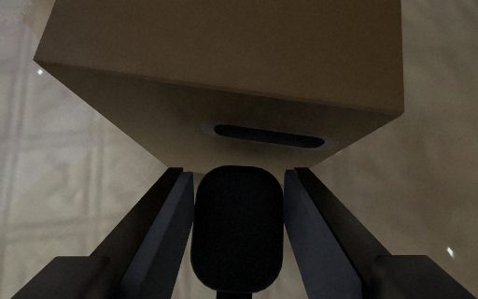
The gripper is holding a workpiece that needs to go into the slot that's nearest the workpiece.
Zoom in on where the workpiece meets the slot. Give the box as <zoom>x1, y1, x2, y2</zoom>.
<zoom>120, 9, 410, 299</zoom>
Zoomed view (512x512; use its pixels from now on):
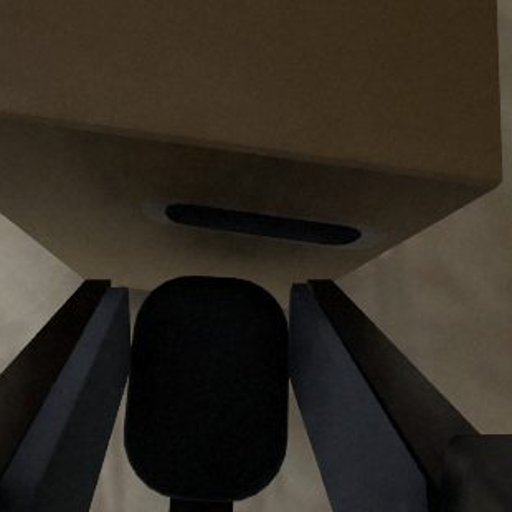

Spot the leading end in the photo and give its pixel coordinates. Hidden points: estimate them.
(214, 277)

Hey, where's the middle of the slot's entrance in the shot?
(261, 225)

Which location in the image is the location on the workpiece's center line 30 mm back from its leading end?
(203, 458)

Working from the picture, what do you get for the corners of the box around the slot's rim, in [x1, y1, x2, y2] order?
[164, 204, 360, 244]

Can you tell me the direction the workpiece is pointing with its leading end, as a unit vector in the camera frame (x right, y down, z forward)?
[0.06, -0.97, 0.24]

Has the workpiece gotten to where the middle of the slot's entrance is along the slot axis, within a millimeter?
No

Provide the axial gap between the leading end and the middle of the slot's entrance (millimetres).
4.9 mm

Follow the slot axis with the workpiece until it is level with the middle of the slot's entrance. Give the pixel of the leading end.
(218, 251)

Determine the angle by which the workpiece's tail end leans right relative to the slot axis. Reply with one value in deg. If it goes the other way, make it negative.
4.0

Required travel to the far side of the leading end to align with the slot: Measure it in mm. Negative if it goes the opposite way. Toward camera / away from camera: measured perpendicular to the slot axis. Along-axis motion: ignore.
-17.8

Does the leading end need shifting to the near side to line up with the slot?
Yes

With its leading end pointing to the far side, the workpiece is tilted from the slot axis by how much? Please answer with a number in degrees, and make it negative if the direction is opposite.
-0.9
